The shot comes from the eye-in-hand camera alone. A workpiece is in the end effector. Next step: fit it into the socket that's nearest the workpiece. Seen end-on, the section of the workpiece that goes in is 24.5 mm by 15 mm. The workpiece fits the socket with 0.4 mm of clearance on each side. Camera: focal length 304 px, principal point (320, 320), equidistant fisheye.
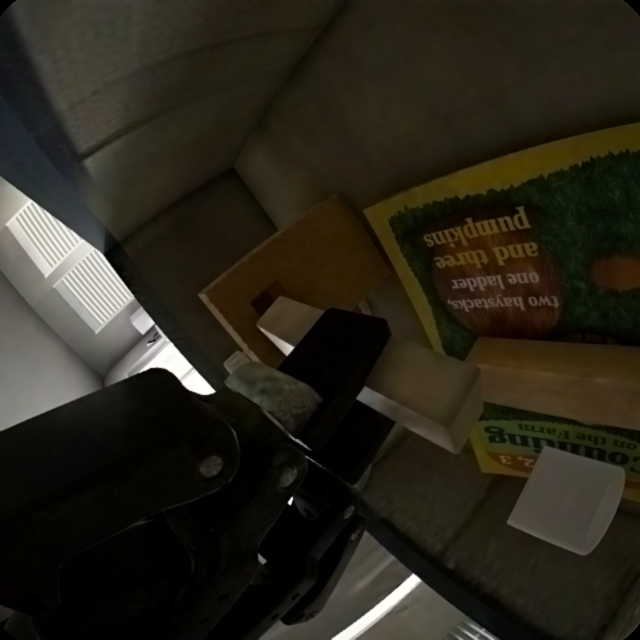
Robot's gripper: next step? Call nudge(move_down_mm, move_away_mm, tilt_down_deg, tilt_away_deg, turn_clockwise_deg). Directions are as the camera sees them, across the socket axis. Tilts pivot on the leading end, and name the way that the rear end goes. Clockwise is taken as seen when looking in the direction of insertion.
nudge(-5.7, 1.2, -8, -17, 8)
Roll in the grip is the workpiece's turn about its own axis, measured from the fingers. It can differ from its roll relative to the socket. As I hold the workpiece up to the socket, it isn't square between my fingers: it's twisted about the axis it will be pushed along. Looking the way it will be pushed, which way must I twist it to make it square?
Clockwise
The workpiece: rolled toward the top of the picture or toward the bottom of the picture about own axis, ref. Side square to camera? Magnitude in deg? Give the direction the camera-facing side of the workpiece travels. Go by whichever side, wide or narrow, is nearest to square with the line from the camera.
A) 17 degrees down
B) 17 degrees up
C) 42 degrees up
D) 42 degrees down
B
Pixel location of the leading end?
(284, 328)
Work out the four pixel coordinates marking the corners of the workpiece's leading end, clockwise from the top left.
(279, 294), (310, 332), (289, 359), (254, 323)
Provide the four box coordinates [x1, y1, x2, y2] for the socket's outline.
[249, 278, 310, 347]
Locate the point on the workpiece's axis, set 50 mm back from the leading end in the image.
(385, 377)
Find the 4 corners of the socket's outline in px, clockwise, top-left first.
(249, 302), (277, 278), (310, 323), (285, 347)
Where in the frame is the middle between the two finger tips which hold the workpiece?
(375, 352)
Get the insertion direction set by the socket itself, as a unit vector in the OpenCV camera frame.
[-0.46, -0.07, 0.89]
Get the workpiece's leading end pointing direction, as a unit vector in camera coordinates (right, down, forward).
[-0.65, -0.26, 0.71]
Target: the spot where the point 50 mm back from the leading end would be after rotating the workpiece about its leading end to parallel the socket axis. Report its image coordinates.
(356, 348)
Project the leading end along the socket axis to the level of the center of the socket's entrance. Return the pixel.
(275, 325)
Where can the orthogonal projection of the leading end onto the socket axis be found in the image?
(290, 315)
